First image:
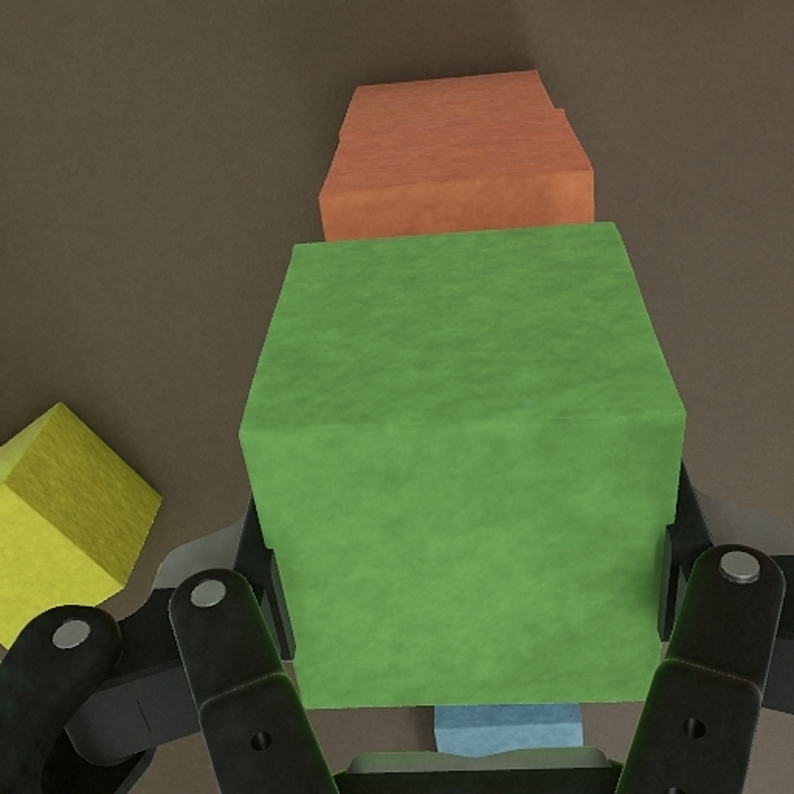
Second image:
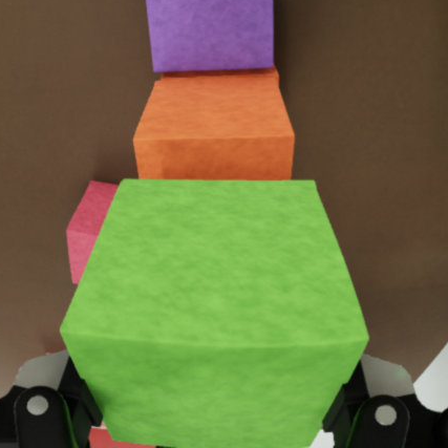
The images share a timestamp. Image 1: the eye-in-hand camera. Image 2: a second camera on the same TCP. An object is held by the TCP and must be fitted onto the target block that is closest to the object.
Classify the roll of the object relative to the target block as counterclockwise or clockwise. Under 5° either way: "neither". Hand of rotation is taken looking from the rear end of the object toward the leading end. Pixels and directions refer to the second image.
neither
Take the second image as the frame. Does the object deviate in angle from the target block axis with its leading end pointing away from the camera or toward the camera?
away
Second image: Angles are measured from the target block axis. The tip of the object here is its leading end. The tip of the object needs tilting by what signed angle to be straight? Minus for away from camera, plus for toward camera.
+4.9°
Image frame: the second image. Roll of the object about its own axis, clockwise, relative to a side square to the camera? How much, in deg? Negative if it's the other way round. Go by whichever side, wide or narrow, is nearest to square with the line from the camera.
-0.7
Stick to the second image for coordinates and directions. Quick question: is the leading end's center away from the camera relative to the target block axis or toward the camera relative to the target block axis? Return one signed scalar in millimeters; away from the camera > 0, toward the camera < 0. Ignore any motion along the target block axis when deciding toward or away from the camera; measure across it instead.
0.1
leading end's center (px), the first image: (459, 365)
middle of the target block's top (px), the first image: (463, 307)
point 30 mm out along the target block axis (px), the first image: (465, 367)
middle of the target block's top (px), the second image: (215, 202)
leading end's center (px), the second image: (218, 253)
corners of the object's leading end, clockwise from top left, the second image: (122, 177), (315, 179), (292, 308), (142, 305)
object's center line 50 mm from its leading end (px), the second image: (213, 373)
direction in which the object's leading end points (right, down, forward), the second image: [0.08, -0.43, 0.90]
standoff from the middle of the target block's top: 29.1 mm
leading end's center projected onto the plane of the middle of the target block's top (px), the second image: (218, 202)
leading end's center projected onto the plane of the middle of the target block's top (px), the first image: (459, 307)
